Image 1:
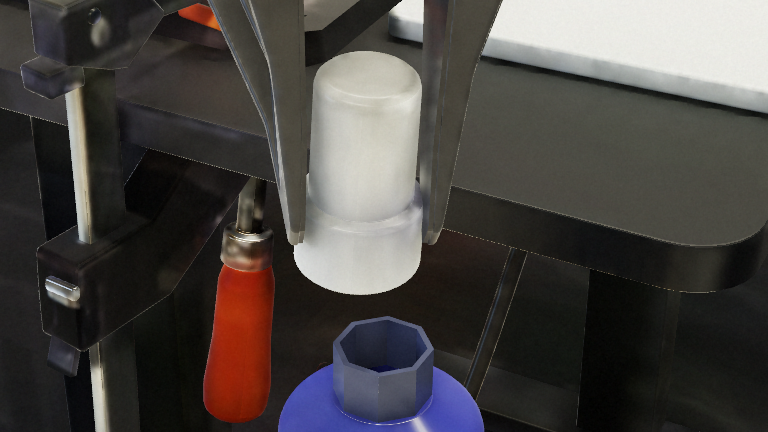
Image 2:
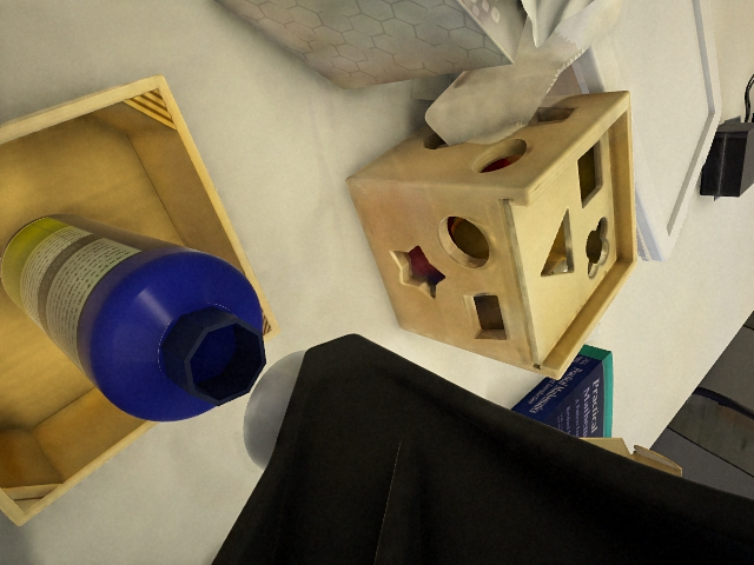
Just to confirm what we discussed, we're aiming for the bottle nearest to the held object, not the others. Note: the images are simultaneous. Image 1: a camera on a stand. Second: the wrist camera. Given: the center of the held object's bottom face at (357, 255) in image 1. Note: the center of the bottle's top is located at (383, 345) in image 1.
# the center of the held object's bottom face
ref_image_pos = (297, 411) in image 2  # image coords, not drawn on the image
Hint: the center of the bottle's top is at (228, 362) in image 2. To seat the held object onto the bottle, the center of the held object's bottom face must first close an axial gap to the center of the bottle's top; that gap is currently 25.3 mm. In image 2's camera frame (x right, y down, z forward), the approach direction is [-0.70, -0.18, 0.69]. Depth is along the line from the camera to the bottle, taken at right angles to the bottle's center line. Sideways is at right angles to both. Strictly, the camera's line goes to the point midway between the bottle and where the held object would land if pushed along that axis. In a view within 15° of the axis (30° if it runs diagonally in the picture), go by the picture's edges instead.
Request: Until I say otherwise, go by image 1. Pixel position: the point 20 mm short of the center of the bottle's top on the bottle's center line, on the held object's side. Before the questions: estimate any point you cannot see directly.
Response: (384, 275)

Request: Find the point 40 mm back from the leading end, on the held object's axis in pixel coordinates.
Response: (364, 106)

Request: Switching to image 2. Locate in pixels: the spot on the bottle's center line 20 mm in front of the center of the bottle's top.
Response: (271, 386)

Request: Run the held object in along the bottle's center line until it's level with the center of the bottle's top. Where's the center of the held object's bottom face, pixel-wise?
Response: (240, 377)

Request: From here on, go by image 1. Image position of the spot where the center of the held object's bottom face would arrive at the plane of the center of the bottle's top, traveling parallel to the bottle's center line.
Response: (356, 344)

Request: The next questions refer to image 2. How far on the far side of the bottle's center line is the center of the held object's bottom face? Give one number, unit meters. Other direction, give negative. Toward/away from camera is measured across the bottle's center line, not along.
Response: 0.006

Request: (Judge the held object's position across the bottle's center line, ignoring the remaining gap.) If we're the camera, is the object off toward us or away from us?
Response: away from us

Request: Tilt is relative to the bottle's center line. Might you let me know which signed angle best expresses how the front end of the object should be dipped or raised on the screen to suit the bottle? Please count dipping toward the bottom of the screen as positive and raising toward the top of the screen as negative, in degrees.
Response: -4°

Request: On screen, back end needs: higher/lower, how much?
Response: Lower, 4°

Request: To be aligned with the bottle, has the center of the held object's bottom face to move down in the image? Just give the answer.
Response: no

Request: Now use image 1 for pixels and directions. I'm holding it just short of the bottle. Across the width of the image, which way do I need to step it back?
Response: To the right.

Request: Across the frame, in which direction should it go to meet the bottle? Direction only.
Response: right

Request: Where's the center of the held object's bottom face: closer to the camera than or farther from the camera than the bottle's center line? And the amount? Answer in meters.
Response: 0.000 m
